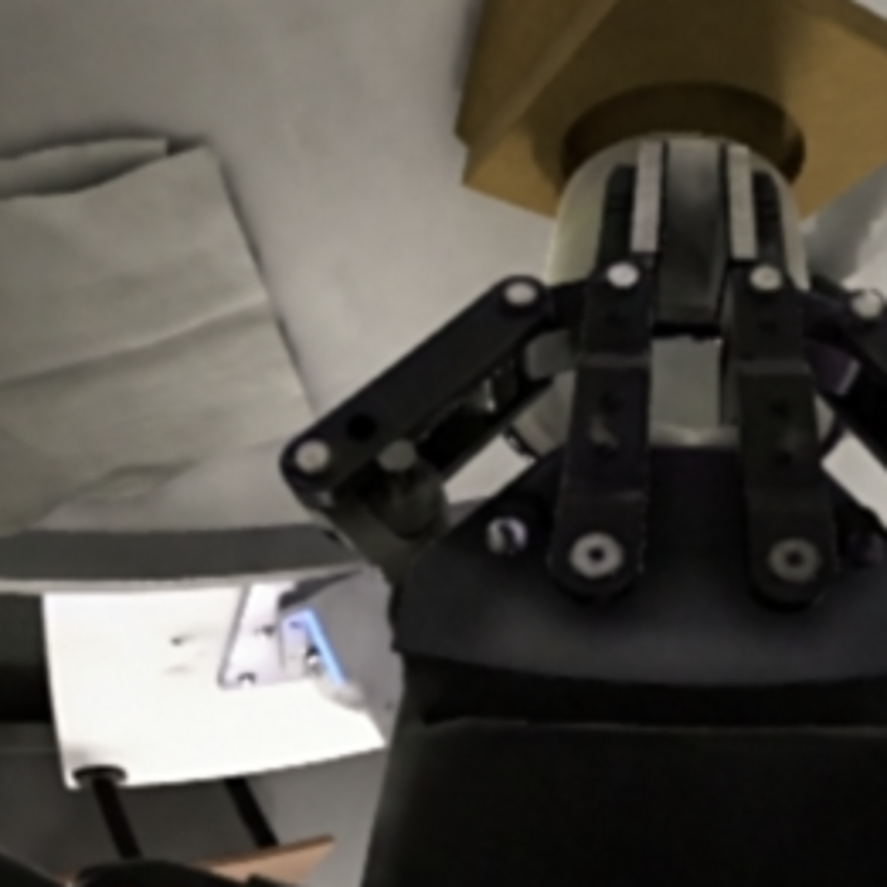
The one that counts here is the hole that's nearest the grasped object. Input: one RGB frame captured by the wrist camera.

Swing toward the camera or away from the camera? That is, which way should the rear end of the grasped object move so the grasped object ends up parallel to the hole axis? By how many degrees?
away, 13.5°

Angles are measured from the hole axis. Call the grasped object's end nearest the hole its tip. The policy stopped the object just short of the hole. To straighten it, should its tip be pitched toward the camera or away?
Its tip should be pitched toward the camera.

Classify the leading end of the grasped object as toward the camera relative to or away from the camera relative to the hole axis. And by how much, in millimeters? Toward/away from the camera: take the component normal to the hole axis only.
away, 18.2 mm

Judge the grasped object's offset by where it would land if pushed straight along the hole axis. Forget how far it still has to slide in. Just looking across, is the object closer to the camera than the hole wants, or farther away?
farther away

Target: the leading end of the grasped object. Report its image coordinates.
x=678, y=219

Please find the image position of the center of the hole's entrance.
x=682, y=163

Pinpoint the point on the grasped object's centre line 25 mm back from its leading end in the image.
x=676, y=274

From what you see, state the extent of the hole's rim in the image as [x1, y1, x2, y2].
[558, 81, 805, 228]

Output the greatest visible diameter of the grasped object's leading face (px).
228 px

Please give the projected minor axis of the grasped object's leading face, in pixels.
162 px

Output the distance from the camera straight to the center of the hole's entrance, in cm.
25.4 cm

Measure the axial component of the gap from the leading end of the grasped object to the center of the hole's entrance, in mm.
9.8 mm

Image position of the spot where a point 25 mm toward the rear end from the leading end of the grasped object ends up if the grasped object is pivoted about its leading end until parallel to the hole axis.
x=679, y=284

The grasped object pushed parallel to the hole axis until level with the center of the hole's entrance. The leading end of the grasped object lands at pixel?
x=677, y=195
